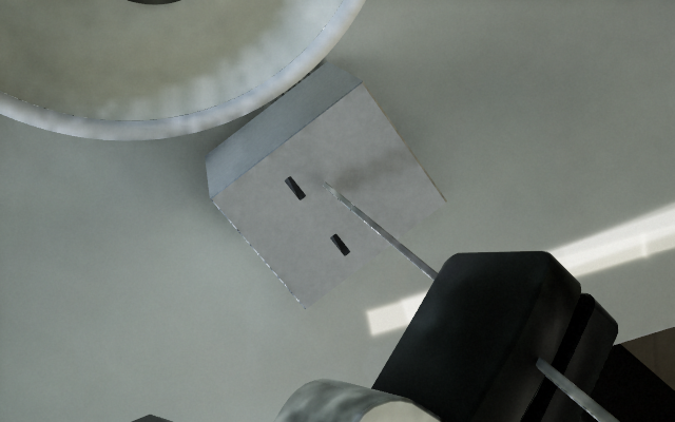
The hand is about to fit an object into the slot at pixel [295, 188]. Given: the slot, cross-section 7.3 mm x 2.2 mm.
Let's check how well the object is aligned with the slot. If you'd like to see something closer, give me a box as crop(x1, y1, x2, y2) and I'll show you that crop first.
crop(270, 130, 400, 260)
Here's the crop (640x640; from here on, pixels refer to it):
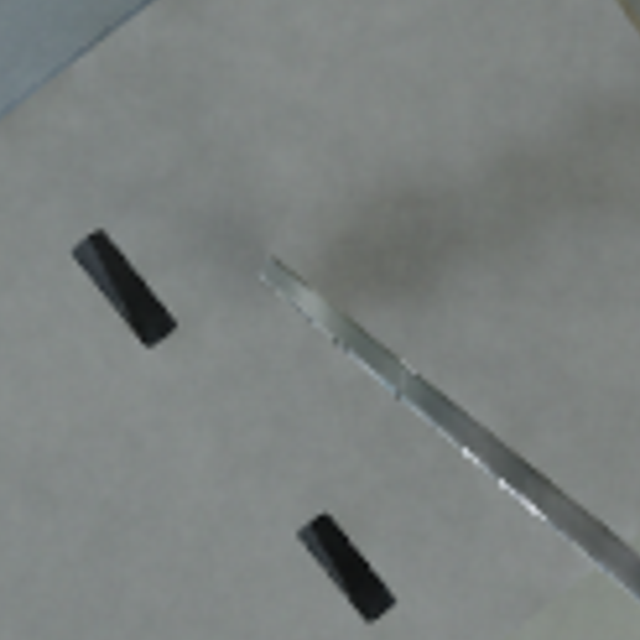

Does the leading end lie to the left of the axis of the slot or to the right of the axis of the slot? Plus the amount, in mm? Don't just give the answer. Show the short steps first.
Leading end at (293, 290), slot at (124, 288)
Gap along the axis ≈ 1.2 mm
Pushed straight in, it lands at (289, 285)
Its miss has a component of 165.1 px to the right
Scale that way ≈ 18.03 px/mm
Offset = 165.1 / 18.03 = 9.2 mm
Answer: 9.2 mm right

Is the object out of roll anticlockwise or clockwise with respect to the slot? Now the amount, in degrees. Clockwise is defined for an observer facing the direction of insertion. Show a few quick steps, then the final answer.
Across its leading end, its midline runs from (285, 299) to (301, 281)
Matched to the slot, that would run from (284, 298) to (302, 283)
So it's rolled about 10° anticlockwise
Answer: 10° anticlockwise

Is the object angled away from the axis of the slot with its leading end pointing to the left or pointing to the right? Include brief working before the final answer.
Leading end at (293, 290)
50 mm back along its center line: (602, 548)
If it were straight, that would be at (524, 616)
The difference has a component of 78.4 px to the right
At about 23.4 px/mm, that's 78.4 / 23.4 = 3.4 mm
Its tail end leans asin(3.4 / 50) = 4° that way, so its leading end points to the left
Answer: left

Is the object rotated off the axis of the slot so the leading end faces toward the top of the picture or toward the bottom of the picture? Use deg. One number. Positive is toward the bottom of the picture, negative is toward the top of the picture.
+3
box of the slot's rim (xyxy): [68, 226, 180, 350]
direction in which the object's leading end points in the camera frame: [-0.27, -0.24, 0.93]
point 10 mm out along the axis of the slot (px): (152, 340)
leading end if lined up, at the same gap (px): (127, 294)
